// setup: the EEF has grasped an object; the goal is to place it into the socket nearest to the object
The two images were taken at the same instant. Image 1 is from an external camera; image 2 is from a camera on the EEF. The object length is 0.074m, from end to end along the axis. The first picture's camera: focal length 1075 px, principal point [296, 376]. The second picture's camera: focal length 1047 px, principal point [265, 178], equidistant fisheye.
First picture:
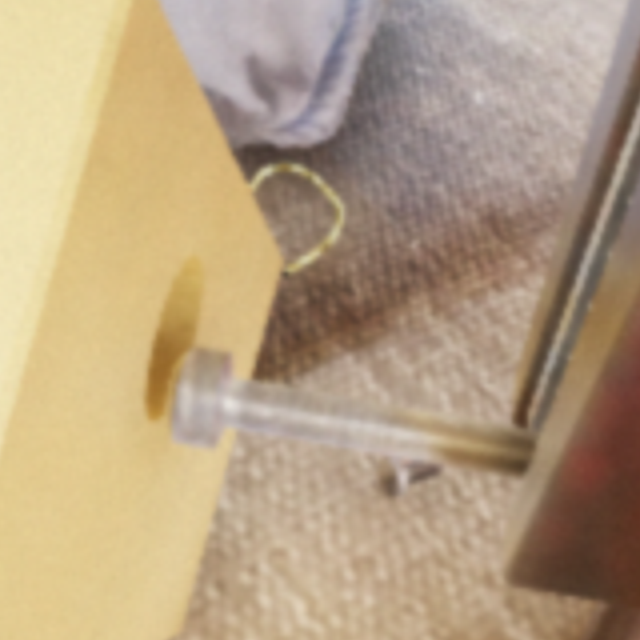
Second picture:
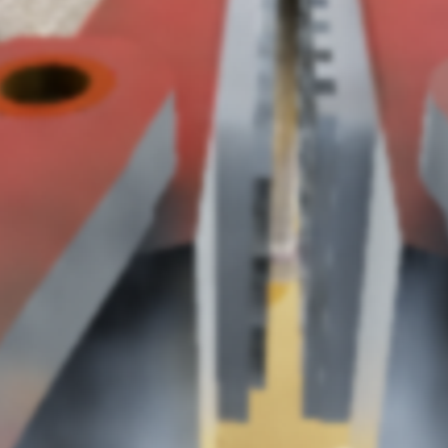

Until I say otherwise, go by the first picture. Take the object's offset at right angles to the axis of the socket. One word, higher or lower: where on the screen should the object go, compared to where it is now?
higher
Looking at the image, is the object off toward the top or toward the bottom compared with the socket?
It's off toward the bottom of the image.
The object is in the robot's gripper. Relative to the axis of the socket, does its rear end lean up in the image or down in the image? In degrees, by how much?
5 deg up
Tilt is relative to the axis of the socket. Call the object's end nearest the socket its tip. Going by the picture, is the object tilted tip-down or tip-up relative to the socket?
tip-down
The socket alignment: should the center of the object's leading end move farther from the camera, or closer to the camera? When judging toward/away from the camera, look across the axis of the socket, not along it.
farther
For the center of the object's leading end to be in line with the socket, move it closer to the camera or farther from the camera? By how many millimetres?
3 mm farther
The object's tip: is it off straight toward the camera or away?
Toward, by 3°.
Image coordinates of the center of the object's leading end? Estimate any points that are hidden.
[172, 392]
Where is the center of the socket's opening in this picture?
[175, 338]
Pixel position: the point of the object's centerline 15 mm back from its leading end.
[378, 428]
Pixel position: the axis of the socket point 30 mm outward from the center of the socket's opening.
[572, 443]
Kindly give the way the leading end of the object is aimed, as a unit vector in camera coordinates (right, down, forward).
[-0.98, -0.17, 0.06]
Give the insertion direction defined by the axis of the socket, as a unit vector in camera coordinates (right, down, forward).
[-0.96, -0.25, 0.12]
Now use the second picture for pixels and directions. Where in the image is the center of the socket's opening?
[236, 278]
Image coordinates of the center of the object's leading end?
[278, 272]
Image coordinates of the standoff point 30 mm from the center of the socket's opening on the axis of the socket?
[268, 41]
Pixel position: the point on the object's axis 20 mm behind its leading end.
[283, 119]
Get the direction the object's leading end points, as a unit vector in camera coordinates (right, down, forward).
[-0.02, 0.86, 0.50]
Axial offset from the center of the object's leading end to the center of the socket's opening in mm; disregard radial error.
1 mm
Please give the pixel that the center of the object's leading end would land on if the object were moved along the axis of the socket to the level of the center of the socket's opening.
[276, 282]
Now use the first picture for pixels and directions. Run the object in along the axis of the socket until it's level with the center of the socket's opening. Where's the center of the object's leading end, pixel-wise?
[153, 387]
